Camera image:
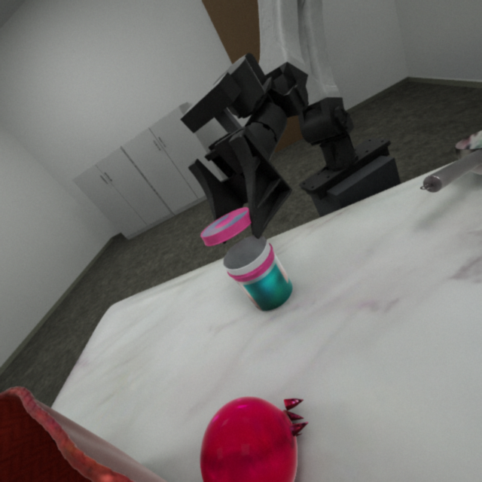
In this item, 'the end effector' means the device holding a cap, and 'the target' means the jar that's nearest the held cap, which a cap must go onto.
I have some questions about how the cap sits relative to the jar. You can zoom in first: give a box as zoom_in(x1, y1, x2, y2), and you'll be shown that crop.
zoom_in(180, 170, 290, 280)
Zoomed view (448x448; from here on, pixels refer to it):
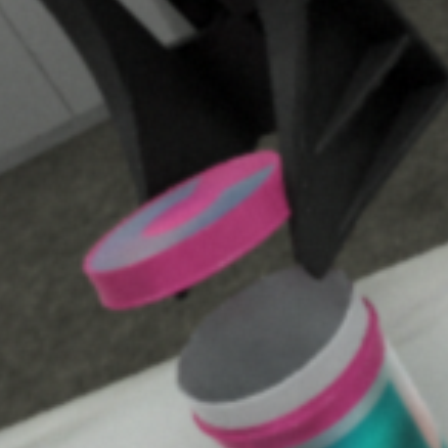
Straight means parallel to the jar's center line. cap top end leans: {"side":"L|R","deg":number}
{"side":"R","deg":3}
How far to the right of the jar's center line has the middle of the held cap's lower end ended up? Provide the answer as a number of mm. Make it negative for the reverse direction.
-1
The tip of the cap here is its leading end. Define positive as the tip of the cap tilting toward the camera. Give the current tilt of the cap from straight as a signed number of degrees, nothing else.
9
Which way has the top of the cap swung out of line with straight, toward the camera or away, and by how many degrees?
Away from the camera, 9°
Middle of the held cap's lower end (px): (200, 243)
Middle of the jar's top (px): (262, 331)
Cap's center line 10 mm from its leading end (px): (185, 217)
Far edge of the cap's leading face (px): (184, 221)
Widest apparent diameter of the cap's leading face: 229 px
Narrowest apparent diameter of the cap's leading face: 60 px
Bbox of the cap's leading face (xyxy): [101, 183, 301, 309]
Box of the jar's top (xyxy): [175, 264, 354, 405]
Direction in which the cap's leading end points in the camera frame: [0.48, 0.82, 0.32]
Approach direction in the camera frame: [0.49, 0.74, 0.46]
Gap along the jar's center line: 39 mm
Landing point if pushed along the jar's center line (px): (260, 332)
